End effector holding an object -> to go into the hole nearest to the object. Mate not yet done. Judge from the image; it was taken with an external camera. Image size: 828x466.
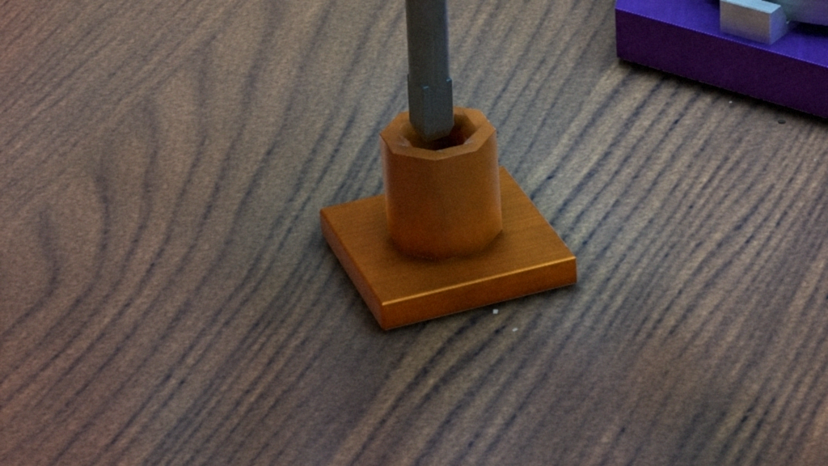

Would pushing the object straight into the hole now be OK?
Not yet. Swing the object's tail end 3 degrees away from the camera, pivoting on its lower end. Move the object 3.1 mm away from the camera. Then slide it straight in.
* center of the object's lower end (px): (432, 133)
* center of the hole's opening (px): (437, 131)
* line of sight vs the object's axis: 58 degrees
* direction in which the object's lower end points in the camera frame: [0.04, 0.83, 0.56]
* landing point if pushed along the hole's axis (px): (432, 137)
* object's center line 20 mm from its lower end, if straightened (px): (426, 59)
